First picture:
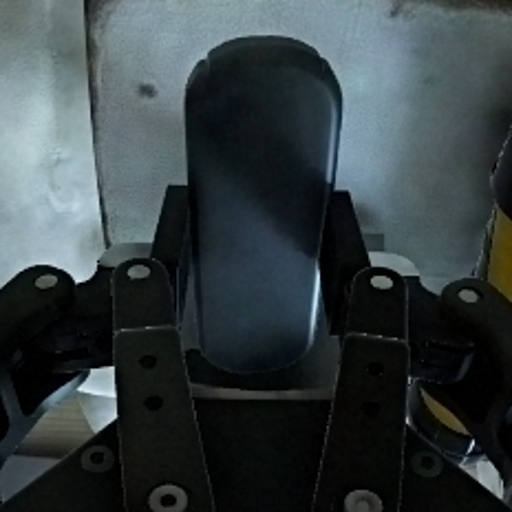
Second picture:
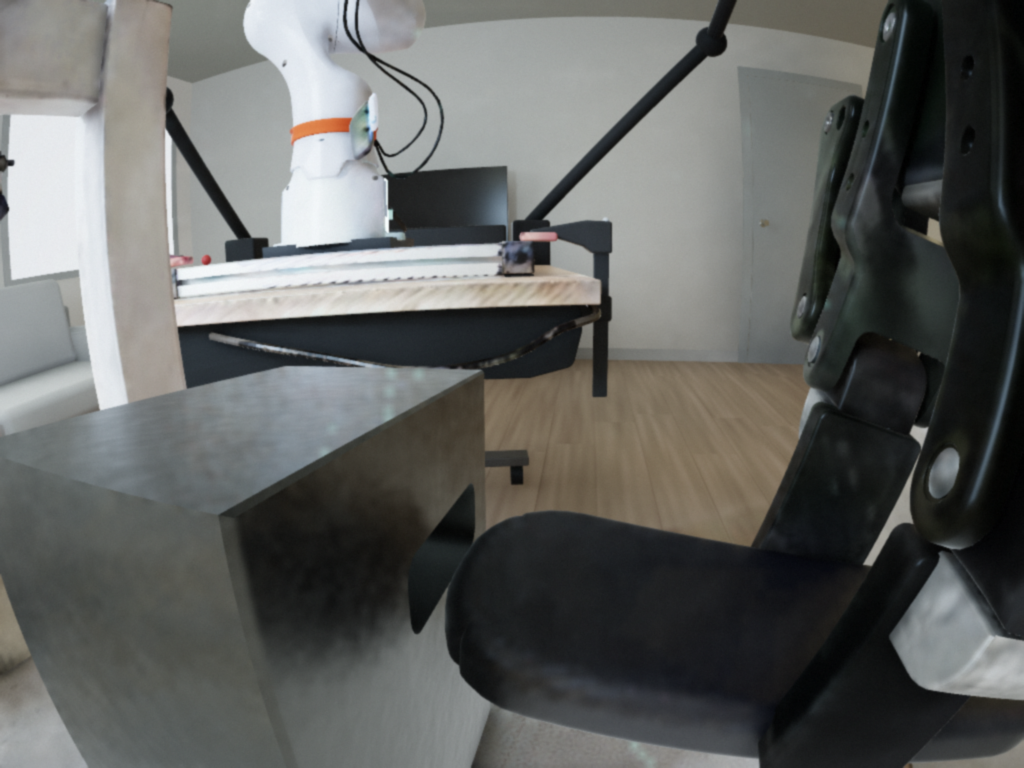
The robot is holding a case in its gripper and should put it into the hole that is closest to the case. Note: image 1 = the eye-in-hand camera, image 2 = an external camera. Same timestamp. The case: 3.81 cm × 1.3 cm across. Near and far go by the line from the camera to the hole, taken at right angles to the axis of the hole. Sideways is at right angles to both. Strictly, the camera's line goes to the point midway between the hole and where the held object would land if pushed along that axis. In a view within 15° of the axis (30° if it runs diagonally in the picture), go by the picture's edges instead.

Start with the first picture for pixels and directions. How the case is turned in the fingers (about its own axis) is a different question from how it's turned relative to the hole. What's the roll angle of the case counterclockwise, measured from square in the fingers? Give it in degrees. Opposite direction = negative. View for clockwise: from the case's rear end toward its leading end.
7.0

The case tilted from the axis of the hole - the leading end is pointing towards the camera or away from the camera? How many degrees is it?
7.3 degrees towards

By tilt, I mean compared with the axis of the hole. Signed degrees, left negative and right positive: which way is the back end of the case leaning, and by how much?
+6.6°

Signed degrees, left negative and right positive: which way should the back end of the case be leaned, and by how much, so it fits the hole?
-6.6°

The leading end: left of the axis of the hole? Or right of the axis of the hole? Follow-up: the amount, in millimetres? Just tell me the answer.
8.1 mm right

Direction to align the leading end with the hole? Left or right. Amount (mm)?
8.1 mm left

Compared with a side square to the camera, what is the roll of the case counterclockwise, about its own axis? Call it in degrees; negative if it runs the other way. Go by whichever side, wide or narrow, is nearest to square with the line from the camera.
8.4

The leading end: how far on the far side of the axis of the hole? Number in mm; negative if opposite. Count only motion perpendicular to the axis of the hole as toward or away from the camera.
-1.3

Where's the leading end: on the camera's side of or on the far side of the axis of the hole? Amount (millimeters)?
1.3 mm to the camera's side

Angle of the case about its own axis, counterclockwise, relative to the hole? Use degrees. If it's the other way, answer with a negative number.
14.2

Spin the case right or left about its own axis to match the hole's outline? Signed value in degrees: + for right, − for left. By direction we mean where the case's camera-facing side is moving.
-14.2
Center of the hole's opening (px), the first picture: [232, 369]
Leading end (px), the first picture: [255, 362]
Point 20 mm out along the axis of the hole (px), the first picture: [226, 338]
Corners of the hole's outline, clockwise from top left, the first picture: [182, 347], [290, 355], [286, 390], [174, 381]
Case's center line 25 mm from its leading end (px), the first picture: [257, 312]
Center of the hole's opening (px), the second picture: [448, 549]
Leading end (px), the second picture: [458, 579]
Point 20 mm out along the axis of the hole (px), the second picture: [562, 559]
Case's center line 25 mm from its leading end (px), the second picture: [611, 618]
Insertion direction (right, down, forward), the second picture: [-0.98, -0.03, 0.18]
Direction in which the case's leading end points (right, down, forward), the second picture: [-0.96, -0.19, 0.22]
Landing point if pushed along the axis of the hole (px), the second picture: [433, 576]
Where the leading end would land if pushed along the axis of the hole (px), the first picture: [256, 368]
